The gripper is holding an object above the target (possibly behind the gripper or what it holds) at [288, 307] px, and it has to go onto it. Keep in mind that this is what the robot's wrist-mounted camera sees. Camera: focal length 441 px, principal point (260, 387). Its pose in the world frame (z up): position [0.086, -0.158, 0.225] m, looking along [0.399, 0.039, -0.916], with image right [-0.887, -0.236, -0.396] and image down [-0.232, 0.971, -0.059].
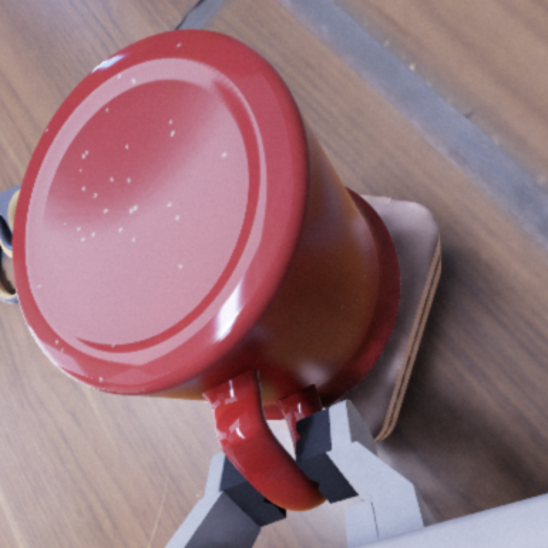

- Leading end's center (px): (274, 298)
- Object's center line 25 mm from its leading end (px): (244, 279)
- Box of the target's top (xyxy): [175, 192, 429, 442]
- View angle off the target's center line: 24°
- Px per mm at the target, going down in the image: 2.4
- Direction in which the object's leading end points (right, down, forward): [0.43, 0.06, 0.90]
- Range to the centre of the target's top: 18.6 cm
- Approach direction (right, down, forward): [0.40, 0.06, 0.92]
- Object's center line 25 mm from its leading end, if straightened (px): (246, 279)
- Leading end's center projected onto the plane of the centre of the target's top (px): (288, 307)
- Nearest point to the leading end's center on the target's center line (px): (275, 298)
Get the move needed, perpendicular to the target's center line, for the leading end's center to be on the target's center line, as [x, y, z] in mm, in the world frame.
[-0.3, -0.2, 0.0]
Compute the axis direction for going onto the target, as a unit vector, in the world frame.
[0.00, 0.00, -1.00]
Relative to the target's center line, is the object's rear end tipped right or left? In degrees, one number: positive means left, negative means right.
+2
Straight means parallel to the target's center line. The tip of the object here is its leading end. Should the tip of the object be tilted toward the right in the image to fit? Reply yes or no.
no
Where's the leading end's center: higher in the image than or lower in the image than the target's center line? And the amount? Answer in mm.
0.1 mm lower
